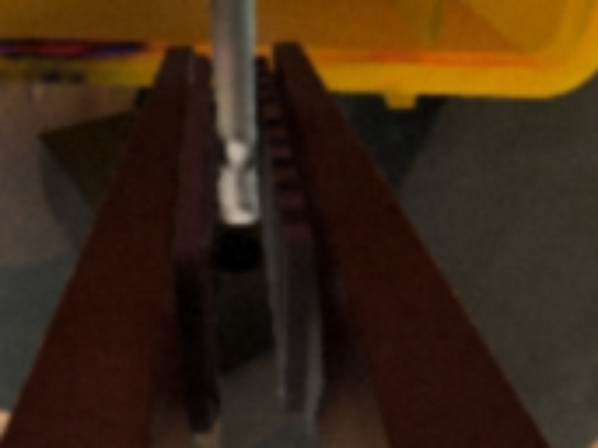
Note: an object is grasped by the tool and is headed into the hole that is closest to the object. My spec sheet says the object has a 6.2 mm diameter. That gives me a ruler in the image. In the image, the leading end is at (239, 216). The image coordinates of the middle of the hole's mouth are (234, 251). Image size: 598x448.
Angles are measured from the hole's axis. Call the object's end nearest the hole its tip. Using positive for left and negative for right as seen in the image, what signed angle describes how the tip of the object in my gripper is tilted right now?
-4°
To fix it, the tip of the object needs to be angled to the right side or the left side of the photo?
It needs to be angled to the left side.
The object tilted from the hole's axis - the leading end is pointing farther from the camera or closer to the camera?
closer
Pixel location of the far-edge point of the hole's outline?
(235, 231)
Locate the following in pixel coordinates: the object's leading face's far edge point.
(240, 207)
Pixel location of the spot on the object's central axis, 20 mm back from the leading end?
(235, 91)
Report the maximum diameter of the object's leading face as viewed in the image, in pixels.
40
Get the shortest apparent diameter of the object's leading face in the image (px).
18
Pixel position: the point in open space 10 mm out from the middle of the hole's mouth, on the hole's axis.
(236, 200)
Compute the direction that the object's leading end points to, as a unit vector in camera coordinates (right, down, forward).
[0.04, 0.96, 0.27]
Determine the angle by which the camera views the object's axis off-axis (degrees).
64
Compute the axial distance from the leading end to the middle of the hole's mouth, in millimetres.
7
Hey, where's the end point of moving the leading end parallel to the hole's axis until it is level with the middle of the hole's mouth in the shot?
(238, 252)
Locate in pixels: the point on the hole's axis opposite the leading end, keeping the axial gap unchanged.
(235, 215)
